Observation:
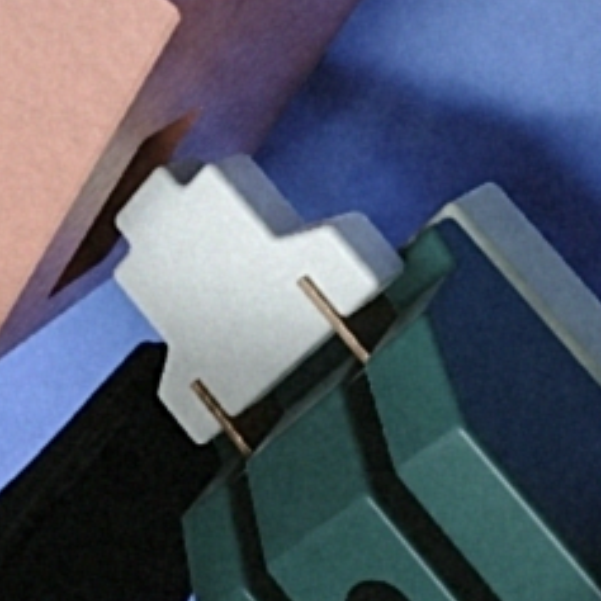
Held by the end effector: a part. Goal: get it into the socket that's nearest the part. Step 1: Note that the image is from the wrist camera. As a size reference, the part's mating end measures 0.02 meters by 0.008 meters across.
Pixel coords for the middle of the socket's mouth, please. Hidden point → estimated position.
(123, 204)
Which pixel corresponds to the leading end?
(153, 186)
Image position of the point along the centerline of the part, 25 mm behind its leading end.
(293, 355)
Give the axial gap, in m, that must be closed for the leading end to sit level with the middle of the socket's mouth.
0.0013 m
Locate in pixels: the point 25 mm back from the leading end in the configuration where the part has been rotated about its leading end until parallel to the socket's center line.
(320, 329)
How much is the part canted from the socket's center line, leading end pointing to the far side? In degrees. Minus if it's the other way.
3.5
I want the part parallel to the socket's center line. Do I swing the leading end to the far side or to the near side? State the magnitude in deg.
Near side, 3.5°
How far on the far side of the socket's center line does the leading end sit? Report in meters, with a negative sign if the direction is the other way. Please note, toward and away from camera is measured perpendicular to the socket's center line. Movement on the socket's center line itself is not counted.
0.0000
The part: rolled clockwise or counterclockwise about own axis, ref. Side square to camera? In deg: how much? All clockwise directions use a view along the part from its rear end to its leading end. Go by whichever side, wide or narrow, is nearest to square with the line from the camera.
Counterclockwise, 33.6°
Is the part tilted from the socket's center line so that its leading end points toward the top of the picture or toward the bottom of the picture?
Up
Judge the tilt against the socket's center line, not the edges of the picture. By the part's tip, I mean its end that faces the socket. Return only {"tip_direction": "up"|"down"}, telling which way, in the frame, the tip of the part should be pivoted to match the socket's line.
{"tip_direction": "down"}
